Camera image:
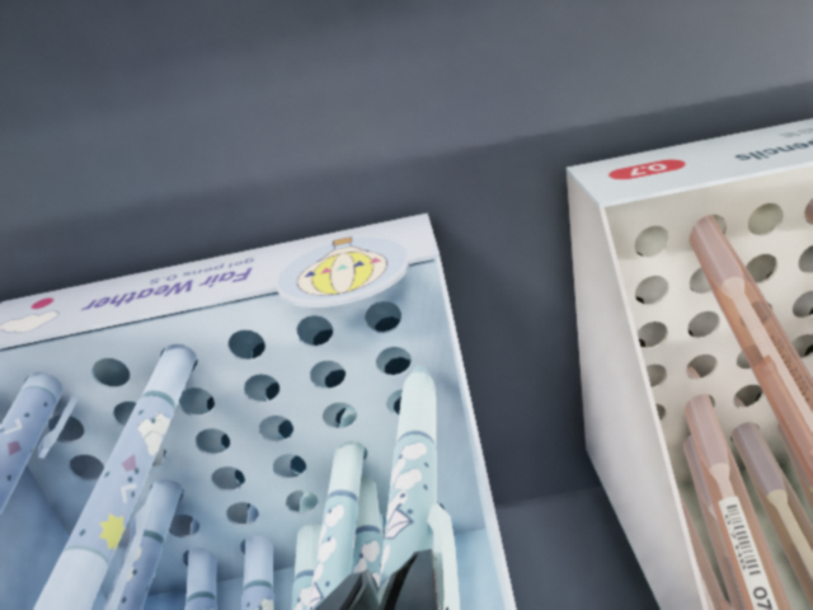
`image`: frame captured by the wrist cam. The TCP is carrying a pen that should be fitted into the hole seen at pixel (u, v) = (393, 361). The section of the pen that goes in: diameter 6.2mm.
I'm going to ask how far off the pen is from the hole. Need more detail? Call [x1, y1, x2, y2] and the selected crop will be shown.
[350, 290, 510, 450]
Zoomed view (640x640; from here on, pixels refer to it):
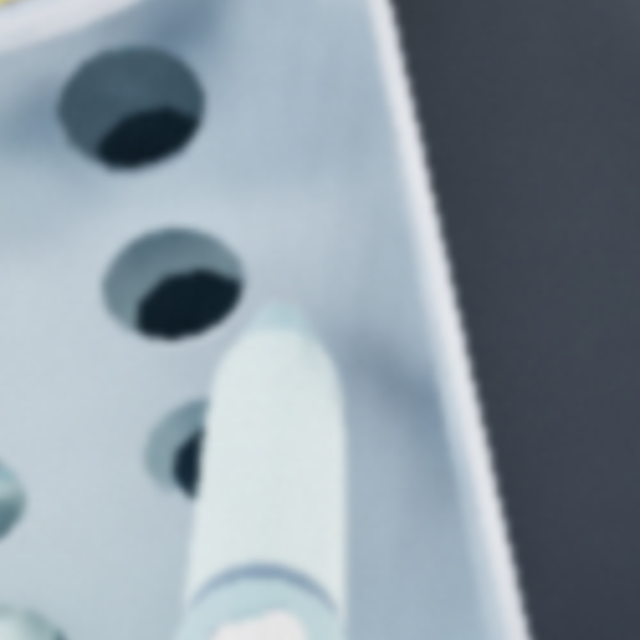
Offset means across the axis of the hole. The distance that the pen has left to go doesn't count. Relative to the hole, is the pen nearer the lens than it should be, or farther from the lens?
Farther
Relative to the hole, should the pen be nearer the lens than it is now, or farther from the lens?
Nearer
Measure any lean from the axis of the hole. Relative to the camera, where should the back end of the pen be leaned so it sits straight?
Away from the camera
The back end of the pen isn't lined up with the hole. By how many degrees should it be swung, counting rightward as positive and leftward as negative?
+7°
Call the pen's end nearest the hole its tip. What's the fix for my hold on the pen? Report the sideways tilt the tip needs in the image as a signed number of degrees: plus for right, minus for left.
-7°
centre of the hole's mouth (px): (174, 287)
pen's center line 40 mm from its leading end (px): (268, 555)
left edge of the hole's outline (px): (103, 301)
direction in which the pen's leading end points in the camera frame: [0.04, -0.34, 0.94]
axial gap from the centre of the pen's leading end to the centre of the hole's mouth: 3.5 mm
